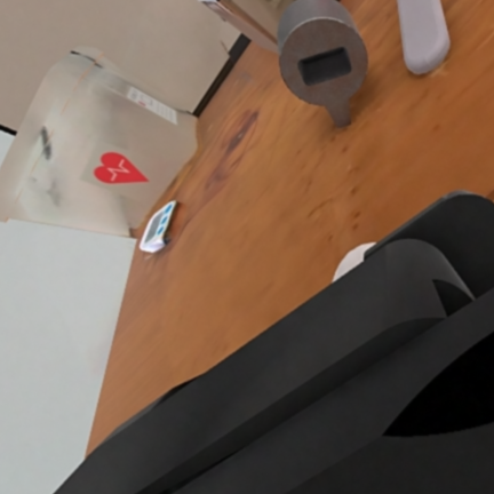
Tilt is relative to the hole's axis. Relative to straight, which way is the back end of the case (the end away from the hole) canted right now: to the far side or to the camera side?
Far side
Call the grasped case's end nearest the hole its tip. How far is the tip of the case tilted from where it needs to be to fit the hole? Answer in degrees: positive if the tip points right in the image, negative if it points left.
-16°
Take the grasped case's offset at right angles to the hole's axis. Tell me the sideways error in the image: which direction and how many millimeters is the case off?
Left, 7.7 mm
